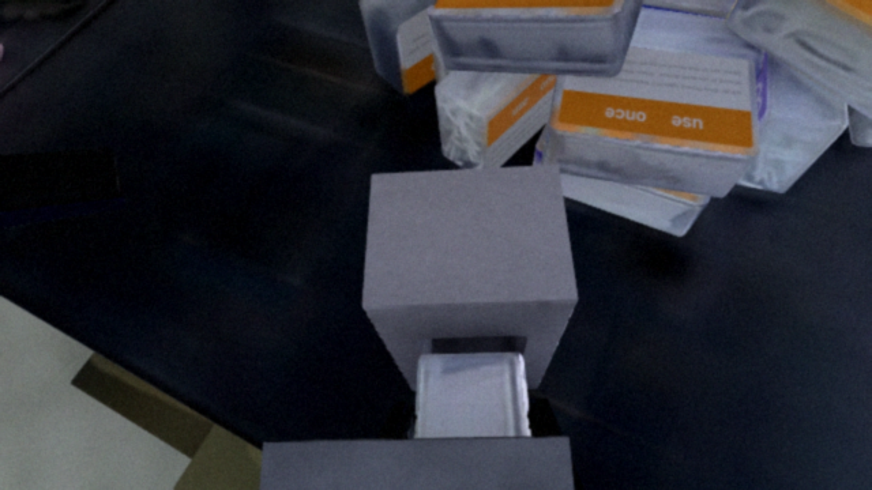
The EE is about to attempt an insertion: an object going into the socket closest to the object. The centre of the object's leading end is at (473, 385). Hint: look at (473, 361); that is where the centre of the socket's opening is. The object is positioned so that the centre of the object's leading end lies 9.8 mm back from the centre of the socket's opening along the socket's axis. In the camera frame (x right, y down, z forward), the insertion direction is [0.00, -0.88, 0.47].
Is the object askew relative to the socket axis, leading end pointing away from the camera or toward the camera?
away
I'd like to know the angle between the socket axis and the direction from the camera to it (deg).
75 degrees
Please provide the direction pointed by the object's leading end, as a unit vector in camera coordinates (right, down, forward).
[0.02, -0.75, 0.66]
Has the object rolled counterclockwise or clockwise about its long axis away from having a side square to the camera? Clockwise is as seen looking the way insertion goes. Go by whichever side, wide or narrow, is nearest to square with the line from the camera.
counterclockwise
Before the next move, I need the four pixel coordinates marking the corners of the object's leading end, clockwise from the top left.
(419, 351), (520, 347), (518, 414), (437, 416)
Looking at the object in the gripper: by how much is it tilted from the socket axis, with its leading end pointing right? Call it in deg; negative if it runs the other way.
0
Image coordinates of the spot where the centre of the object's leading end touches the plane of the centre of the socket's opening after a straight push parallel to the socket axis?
(472, 359)
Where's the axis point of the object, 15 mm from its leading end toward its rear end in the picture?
(475, 426)
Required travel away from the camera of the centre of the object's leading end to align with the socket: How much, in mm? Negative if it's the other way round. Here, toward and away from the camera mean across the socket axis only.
2.2
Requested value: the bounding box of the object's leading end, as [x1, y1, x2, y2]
[419, 347, 520, 416]
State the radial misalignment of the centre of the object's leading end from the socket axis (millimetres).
2.2 mm
